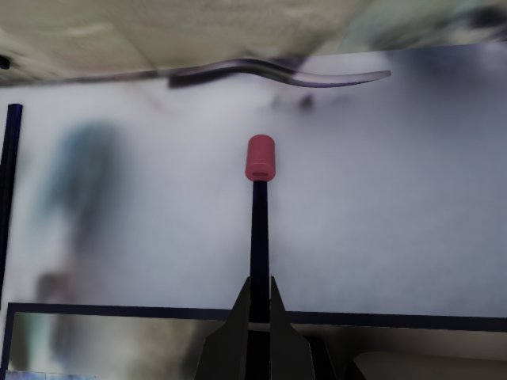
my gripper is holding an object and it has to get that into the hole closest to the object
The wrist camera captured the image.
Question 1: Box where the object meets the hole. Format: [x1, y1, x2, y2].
[200, 150, 300, 250]
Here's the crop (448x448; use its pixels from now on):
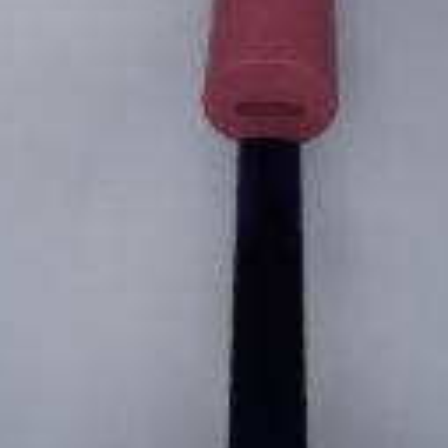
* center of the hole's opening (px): (269, 108)
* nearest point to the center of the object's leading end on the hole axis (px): (268, 130)
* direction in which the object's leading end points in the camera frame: [0.02, -0.81, 0.58]
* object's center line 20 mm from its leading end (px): (269, 244)
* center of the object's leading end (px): (269, 141)
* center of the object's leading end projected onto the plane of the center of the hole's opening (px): (270, 119)
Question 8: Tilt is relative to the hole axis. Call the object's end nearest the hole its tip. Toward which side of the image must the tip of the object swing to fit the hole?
Right
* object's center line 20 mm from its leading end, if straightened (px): (265, 245)
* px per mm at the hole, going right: 6.0
